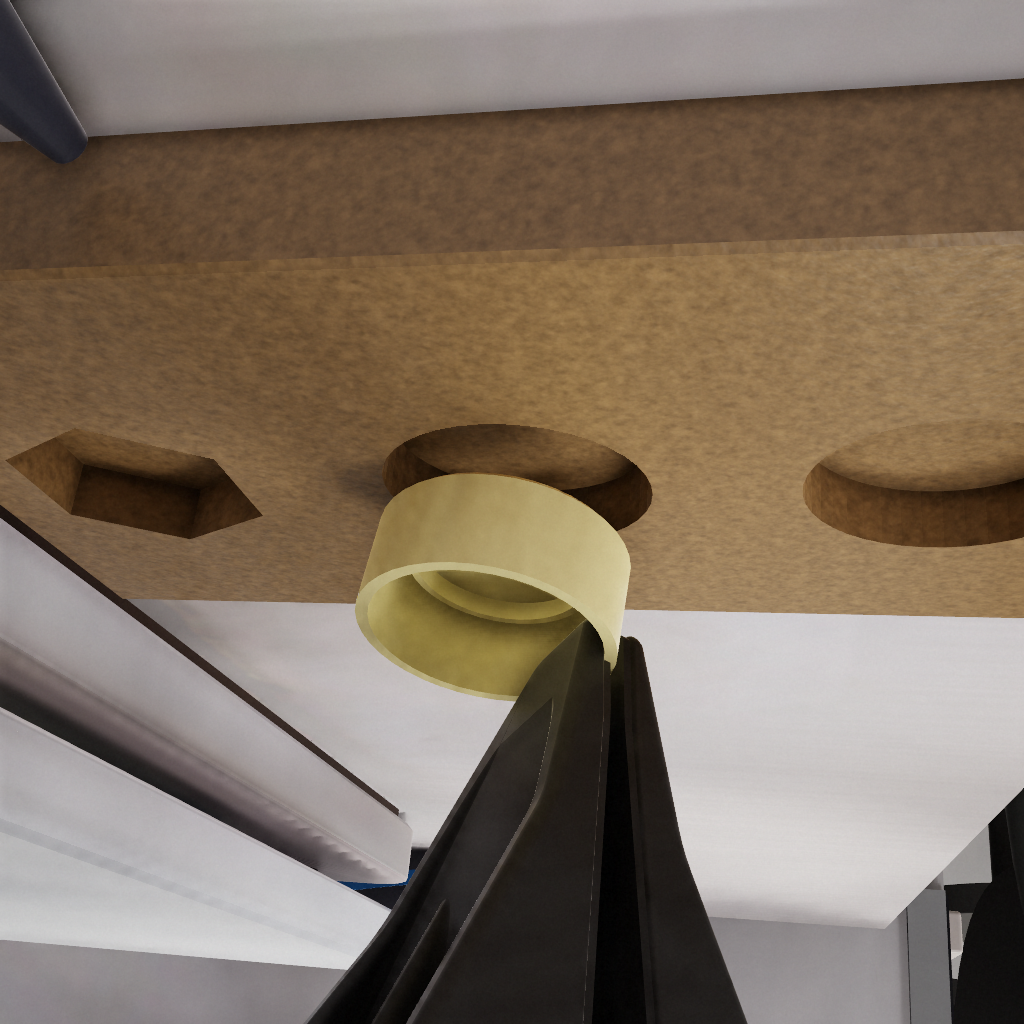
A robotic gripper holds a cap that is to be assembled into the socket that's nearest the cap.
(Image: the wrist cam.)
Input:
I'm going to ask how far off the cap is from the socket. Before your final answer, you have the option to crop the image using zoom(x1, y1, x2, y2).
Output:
zoom(330, 320, 790, 780)
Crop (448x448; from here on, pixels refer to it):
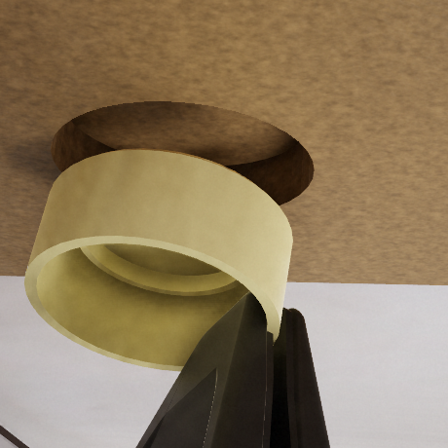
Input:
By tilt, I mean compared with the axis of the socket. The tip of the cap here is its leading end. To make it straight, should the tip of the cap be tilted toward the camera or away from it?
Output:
The tip should be tilted 10.8° toward the camera.
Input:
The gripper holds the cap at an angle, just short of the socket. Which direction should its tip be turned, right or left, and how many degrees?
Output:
Left, 5.7 degrees
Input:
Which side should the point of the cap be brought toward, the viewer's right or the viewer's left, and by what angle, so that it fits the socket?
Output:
The viewer's left, 5.7°
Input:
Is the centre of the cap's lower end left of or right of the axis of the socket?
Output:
Left
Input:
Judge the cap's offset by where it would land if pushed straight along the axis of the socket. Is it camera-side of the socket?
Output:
No.
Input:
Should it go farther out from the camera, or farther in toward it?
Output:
Farther in toward the camera, 3.4 mm.
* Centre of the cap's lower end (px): (170, 220)
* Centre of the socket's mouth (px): (181, 165)
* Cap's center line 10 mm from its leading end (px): (155, 288)
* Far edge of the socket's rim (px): (176, 215)
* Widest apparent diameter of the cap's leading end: 247 px
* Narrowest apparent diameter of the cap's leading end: 135 px
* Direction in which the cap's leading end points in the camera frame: [0.18, -0.80, 0.57]
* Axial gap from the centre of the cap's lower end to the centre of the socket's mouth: 6.2 mm
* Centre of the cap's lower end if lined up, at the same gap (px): (177, 210)
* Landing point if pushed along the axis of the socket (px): (175, 175)
